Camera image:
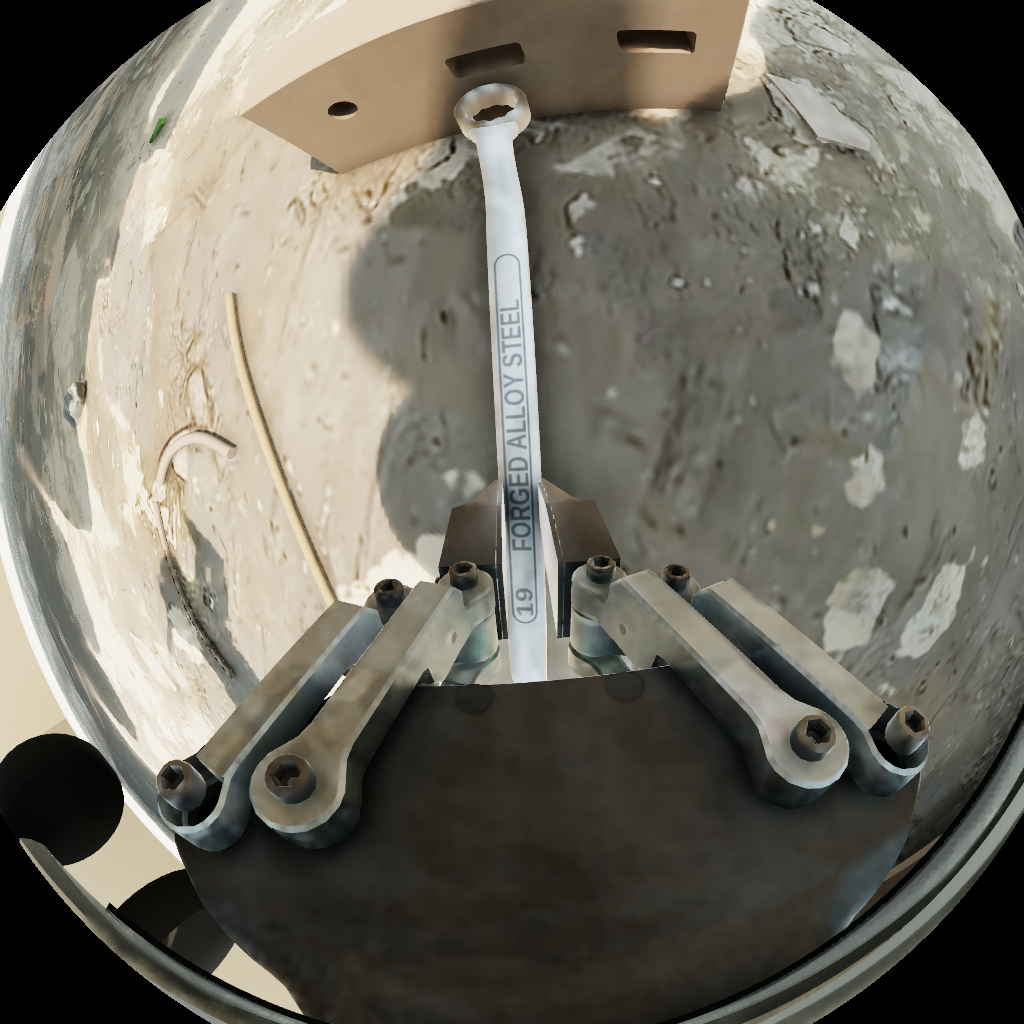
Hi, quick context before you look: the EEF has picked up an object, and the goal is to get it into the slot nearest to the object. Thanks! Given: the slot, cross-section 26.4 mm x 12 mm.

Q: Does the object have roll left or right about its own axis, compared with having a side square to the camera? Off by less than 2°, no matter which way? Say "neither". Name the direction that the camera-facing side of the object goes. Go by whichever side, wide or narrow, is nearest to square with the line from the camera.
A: Left
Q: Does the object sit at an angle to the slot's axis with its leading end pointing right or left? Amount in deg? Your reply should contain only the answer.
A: 0.6° right
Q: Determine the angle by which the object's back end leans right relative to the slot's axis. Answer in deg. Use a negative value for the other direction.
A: -0.6
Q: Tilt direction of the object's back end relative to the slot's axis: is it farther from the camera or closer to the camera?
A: Closer
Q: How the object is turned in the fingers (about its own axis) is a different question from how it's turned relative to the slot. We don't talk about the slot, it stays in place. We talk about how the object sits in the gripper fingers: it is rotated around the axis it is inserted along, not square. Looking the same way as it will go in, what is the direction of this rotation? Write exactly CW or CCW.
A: CCW
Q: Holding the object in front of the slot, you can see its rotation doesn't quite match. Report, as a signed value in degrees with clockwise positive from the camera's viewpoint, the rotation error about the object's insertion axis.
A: +4.6 degrees
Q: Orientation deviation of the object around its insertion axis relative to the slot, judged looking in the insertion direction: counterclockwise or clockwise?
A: clockwise
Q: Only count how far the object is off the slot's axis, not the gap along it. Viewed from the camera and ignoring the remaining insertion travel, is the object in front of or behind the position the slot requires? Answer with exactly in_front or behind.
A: behind
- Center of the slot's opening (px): x=485, y=60
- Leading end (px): x=491, y=92
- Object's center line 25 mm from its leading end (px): x=493, y=134
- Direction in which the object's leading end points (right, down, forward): [-0.05, -0.98, -0.17]
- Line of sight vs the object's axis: 41.0°
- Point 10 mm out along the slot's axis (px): x=486, y=76
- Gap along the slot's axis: 5.1 mm
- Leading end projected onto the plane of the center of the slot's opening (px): x=491, y=84
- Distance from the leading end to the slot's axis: 14.1 mm
